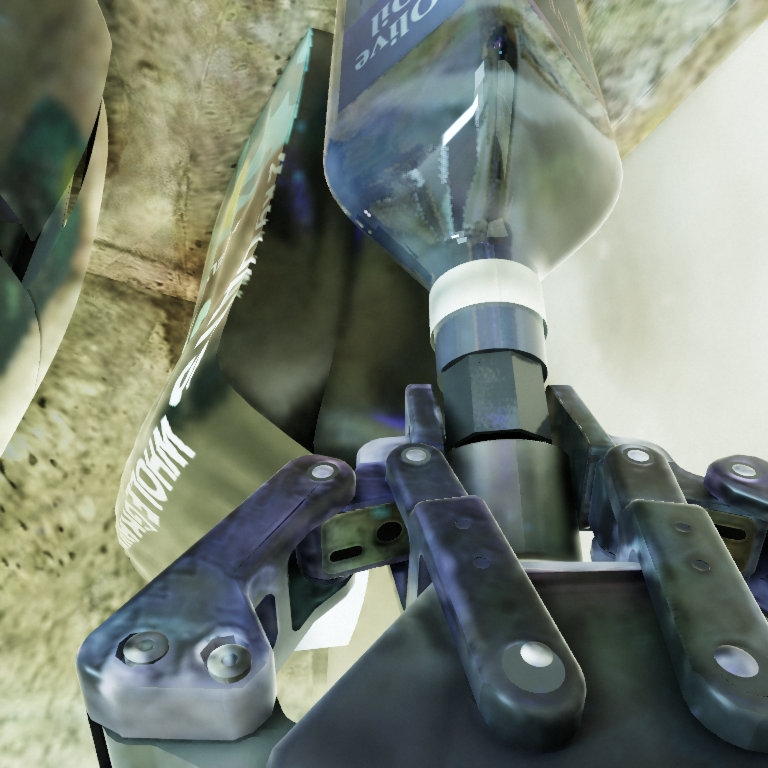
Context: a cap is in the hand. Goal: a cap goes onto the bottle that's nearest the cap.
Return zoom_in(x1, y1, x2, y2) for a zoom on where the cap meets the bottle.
zoom_in(400, 370, 600, 570)
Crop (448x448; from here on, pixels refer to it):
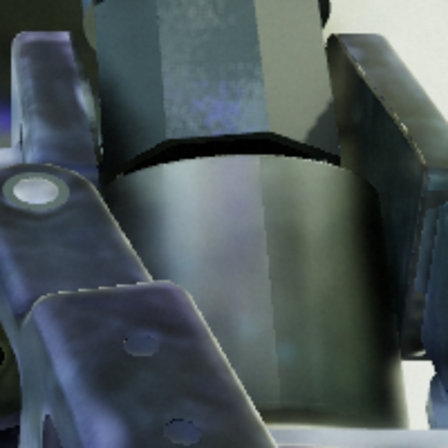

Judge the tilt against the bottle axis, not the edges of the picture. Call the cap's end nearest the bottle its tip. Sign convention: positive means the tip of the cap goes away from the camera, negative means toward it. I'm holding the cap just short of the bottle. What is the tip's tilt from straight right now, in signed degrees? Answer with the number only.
-3.1

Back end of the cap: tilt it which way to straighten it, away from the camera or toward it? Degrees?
Toward the camera, 3.1°

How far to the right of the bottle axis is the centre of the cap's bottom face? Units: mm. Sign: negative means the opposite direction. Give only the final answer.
0.2

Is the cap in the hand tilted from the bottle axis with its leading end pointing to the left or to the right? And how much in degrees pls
0.9 deg right

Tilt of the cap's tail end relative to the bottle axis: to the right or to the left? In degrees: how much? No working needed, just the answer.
0.9 deg left
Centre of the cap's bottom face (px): (226, 211)
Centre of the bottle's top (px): (222, 185)
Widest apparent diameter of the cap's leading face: 302 px
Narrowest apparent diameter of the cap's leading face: 104 px
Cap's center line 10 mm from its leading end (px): (234, 300)
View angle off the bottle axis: 65.7 deg
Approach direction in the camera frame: [0.00, -0.86, 0.51]
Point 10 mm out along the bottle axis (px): (230, 272)
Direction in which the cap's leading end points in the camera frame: [0.01, -0.89, 0.46]
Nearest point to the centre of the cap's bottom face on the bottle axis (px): (224, 209)
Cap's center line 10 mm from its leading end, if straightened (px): (235, 299)
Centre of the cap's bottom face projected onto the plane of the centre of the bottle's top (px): (224, 186)
